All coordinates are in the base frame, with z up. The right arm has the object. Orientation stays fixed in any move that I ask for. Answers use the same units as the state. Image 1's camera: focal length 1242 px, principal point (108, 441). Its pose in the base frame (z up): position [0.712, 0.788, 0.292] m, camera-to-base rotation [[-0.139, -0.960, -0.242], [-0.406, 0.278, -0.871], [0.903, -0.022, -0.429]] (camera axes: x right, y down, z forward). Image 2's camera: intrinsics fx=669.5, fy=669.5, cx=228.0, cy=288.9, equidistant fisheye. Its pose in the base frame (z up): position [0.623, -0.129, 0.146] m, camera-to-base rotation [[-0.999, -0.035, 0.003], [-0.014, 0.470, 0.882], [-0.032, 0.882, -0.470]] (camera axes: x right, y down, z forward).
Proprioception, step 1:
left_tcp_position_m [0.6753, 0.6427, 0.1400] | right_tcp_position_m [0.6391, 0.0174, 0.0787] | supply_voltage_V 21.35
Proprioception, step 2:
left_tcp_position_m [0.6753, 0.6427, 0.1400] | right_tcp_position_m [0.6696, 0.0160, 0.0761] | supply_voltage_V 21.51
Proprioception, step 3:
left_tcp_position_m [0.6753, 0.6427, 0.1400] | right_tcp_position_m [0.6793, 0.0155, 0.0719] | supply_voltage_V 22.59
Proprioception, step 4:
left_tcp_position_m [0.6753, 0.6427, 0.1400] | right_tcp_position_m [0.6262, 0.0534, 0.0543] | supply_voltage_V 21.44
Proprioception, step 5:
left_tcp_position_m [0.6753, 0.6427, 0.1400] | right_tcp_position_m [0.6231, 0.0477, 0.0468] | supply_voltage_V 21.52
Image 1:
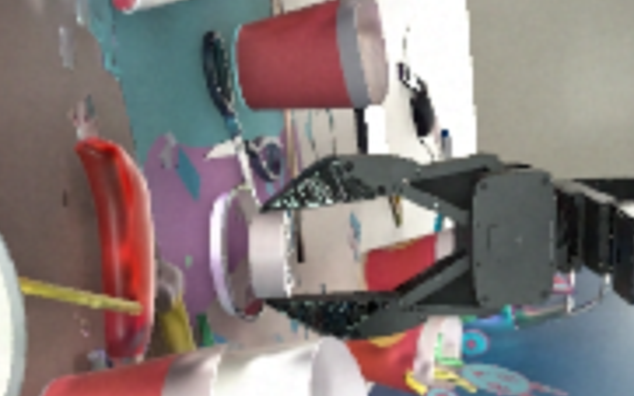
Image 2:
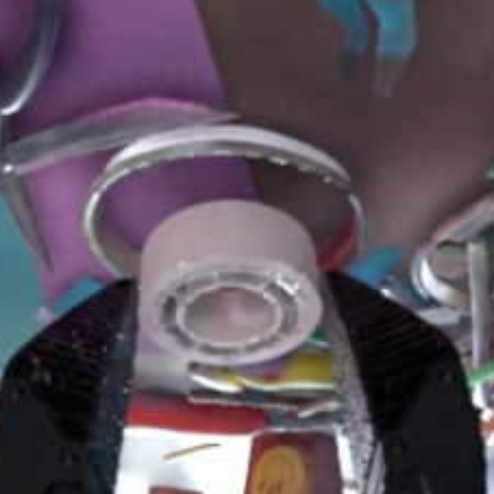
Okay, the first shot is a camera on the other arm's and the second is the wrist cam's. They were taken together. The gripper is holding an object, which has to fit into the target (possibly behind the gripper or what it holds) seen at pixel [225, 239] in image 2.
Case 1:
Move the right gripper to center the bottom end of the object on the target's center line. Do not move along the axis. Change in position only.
[0.0013, -0.0039, 0.0000]
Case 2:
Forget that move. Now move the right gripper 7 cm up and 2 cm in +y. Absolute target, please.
[0.6231, 0.0677, 0.1168]
